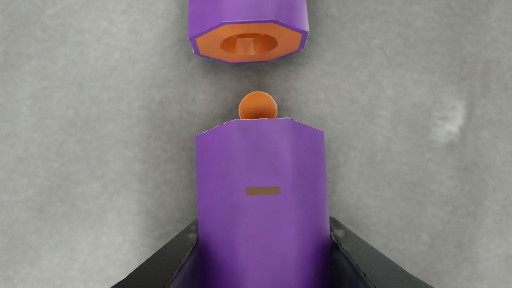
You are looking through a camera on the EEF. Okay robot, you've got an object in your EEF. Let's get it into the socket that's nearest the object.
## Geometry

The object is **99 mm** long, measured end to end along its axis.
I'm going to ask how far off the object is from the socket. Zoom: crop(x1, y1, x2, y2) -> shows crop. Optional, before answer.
crop(90, 0, 360, 270)
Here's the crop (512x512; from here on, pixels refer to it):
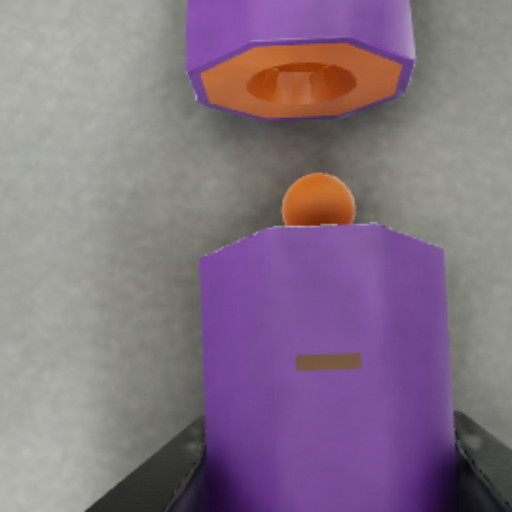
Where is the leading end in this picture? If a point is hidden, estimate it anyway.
[317, 177]
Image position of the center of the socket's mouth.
[301, 83]
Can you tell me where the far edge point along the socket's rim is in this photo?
[303, 102]
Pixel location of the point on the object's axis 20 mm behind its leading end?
[322, 302]
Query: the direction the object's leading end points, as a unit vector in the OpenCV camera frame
[-0.04, -0.94, 0.34]
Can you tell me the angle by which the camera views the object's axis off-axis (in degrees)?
64
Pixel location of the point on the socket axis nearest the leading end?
[306, 178]
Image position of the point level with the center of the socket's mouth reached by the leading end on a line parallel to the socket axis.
[312, 81]
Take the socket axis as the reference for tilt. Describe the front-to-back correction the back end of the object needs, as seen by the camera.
Leaning away from the camera
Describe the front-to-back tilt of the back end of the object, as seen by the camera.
Leaning toward the camera
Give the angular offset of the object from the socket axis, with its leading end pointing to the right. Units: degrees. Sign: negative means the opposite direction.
0
